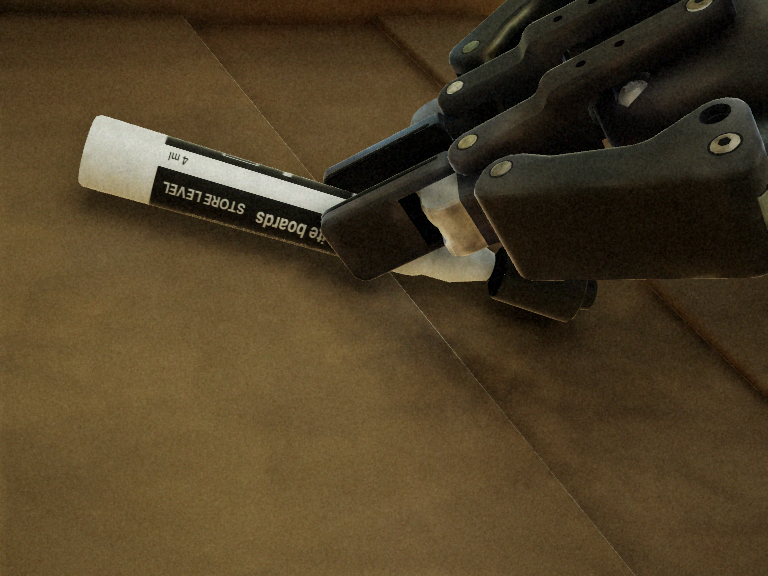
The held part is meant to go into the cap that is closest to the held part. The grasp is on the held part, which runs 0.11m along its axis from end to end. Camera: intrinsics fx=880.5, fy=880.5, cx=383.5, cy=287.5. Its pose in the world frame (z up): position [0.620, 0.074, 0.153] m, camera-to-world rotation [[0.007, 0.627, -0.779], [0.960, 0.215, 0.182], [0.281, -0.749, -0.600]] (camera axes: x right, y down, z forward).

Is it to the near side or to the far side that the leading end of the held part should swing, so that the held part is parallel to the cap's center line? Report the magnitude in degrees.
4° to the near side
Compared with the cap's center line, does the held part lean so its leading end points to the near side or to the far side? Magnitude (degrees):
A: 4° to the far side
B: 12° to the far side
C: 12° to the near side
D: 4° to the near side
A
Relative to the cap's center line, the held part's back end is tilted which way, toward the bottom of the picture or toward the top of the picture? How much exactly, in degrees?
3° up
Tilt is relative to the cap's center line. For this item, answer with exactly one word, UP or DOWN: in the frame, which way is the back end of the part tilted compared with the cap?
UP
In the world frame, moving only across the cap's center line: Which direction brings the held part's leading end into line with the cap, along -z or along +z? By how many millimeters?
0.3 mm -z
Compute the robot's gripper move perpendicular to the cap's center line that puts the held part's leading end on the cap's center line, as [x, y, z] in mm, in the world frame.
[0.9, 0.0, -0.3]
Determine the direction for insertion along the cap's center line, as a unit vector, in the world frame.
[0.02, 1.00, 0.01]
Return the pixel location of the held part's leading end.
(489, 266)
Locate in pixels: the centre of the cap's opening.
(498, 271)
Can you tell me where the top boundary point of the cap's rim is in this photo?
(504, 245)
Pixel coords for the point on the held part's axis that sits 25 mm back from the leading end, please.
(405, 242)
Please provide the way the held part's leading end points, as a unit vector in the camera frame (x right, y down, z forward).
[0.94, 0.26, 0.22]
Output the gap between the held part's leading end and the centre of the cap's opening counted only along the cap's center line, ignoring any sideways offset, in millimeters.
2.7
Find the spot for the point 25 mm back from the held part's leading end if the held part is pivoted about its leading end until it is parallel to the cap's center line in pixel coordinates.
(403, 246)
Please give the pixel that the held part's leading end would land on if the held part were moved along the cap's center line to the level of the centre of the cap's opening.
(498, 268)
